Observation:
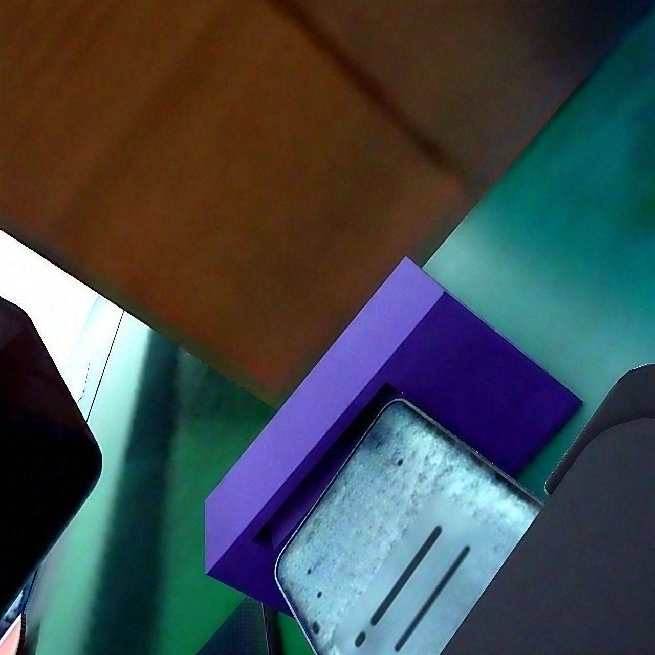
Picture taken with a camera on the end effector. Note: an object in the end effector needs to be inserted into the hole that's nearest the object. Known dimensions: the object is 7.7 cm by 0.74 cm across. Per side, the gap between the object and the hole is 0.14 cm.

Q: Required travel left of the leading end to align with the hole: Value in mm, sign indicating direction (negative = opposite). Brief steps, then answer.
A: Leading end at (338, 483), hole at (327, 469)
Gap along the axis ≈ 9.0 mm
Pushed straight in, it lands at (333, 470)
Its miss has a component of 6.3 px right
Scale that way ≈ 2.72 px/mm
Offset = 6.3 / 2.72 = 2.3 mm
=> 2.3
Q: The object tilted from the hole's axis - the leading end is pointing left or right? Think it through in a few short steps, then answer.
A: Leading end at (338, 483)
50 mm back along its center line: (408, 565)
If it were straight, that would be at (370, 581)
The difference has a component of 40.5 px right
At about 3.46 px/mm, that's 40.5 / 3.46 = 11.7 mm
Its tail end leans asin(11.7 / 50) = 14° that way, so its leading end points left
=> left
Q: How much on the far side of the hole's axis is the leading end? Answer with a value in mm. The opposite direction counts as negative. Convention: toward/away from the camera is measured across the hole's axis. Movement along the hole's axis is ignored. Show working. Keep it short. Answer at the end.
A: Leading end at (338, 483), hole at (327, 469)
Gap along the axis ≈ 9.0 mm
Pushed straight in, it lands at (333, 470)
Its miss has a component of 2.5 px to the far side
Scale that way ≈ 2.3 px/mm
Offset = 2.5 / 2.3 = 1.1 mm
=> 1.1
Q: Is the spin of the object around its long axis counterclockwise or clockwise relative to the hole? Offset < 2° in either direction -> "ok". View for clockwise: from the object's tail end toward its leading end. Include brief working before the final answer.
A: Across its leading end, its midline runs from (282, 563) to (394, 404)
Matched to the hole, that would run from (283, 563) to (393, 403)
So it's rolled about 1° clockwise
=> ok
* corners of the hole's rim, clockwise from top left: (386, 381), (406, 395), (272, 552), (250, 540)
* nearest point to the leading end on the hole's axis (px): (331, 483)
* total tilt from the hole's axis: 14°
